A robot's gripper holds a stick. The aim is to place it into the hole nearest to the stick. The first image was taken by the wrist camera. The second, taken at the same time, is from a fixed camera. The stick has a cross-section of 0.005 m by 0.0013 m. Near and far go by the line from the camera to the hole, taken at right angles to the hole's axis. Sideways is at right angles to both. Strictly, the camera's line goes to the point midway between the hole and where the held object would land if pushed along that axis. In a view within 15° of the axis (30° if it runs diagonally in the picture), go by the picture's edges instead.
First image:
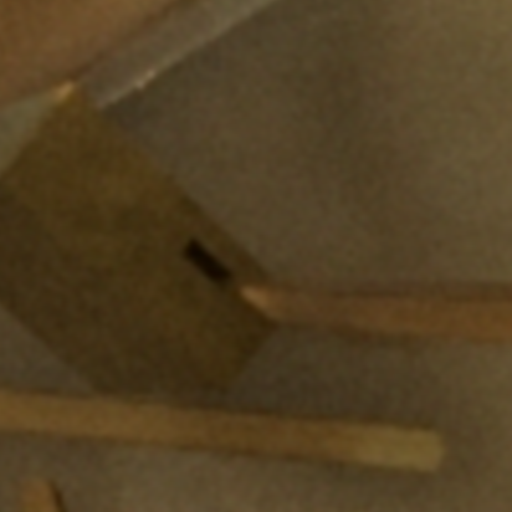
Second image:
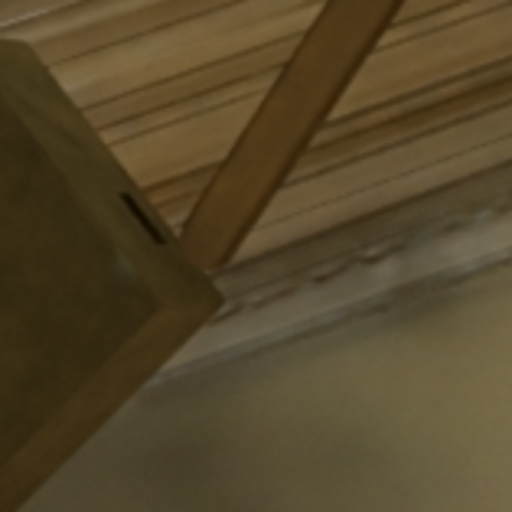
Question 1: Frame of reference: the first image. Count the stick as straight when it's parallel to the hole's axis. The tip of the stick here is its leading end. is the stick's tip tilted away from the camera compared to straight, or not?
yes

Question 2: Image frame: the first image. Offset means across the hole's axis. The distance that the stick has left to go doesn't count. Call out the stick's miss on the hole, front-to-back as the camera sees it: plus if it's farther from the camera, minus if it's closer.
+4.4 mm

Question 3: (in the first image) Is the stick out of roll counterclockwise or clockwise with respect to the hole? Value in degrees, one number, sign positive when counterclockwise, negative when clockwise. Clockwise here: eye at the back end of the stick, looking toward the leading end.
0

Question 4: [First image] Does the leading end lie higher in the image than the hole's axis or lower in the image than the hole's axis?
Lower

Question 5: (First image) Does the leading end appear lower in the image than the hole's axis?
Yes

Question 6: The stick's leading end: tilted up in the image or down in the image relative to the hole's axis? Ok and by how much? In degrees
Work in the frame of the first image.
2 degrees up

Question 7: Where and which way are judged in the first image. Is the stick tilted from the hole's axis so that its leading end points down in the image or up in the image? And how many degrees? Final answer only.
2 degrees up
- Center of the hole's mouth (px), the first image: (208, 265)
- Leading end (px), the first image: (259, 300)
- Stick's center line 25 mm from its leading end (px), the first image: (335, 304)
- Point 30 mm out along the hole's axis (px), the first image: (367, 241)
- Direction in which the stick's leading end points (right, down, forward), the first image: [-0.16, -0.04, 0.99]
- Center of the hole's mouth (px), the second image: (142, 218)
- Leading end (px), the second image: (194, 261)
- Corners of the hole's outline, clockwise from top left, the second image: (116, 192), (129, 193), (168, 244), (156, 244)
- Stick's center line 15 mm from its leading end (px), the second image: (286, 121)
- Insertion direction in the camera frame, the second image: [-0.63, 0.58, 0.52]
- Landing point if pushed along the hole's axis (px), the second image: (185, 269)
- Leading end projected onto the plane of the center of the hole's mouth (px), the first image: (254, 300)

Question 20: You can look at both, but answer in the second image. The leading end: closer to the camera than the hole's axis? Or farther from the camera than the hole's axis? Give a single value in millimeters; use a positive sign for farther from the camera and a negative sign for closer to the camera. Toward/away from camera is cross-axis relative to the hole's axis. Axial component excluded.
-1.4
